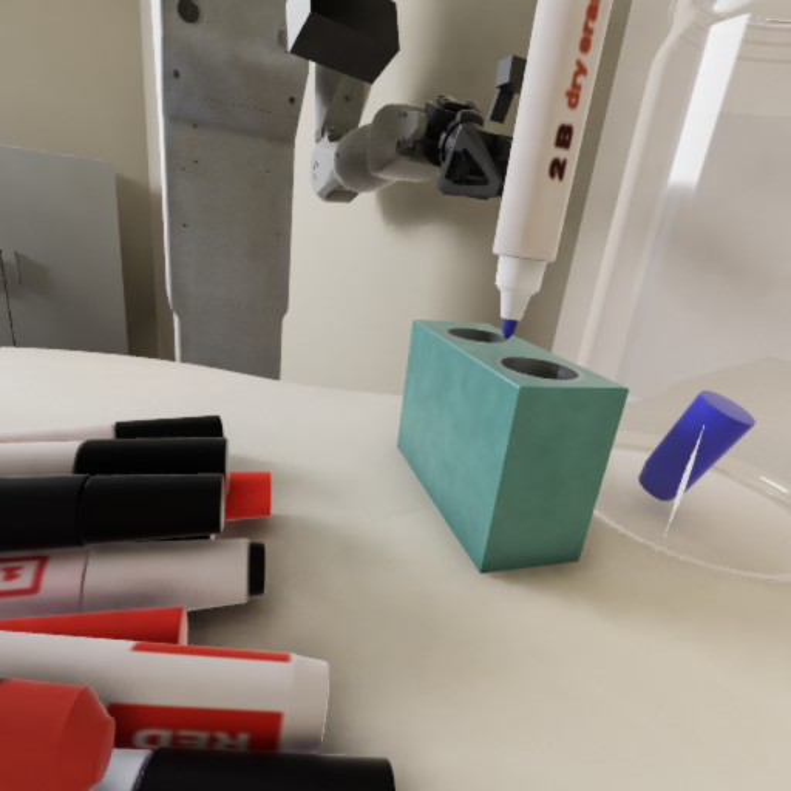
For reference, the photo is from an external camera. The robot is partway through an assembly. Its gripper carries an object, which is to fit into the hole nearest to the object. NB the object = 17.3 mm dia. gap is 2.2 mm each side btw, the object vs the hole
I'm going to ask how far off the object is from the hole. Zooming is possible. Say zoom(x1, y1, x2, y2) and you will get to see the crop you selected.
zoom(310, 130, 630, 450)
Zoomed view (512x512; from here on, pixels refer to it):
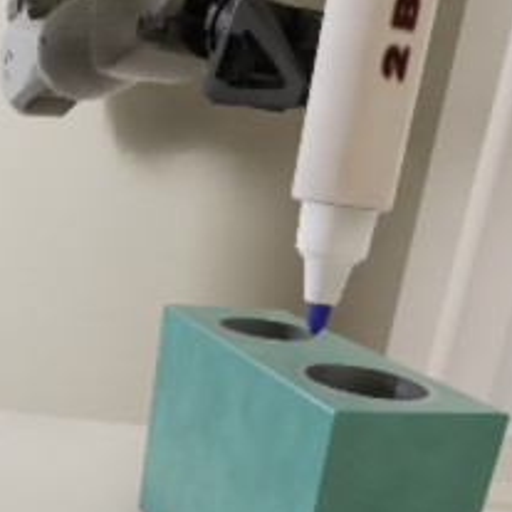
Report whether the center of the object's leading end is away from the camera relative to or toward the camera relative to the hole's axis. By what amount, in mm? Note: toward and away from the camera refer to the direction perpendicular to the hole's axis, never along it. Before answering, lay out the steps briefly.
Lower end at (314, 333), hole at (365, 381)
Gap along the axis ≈ 5.6 mm
Pushed straight in, it lands at (308, 363)
Its miss has a component of 7.6 px away from the camera
Scale that way ≈ 1.24 px/mm
Offset = 7.6 / 1.24 = 6.1 mm
Answer: Away, 6.1 mm
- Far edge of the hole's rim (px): (366, 367)
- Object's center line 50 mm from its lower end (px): (373, 36)
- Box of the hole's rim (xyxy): [304, 364, 429, 400]
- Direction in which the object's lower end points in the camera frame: [-0.12, 0.94, 0.33]
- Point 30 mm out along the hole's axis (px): (404, 206)
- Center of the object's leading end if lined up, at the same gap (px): (372, 350)
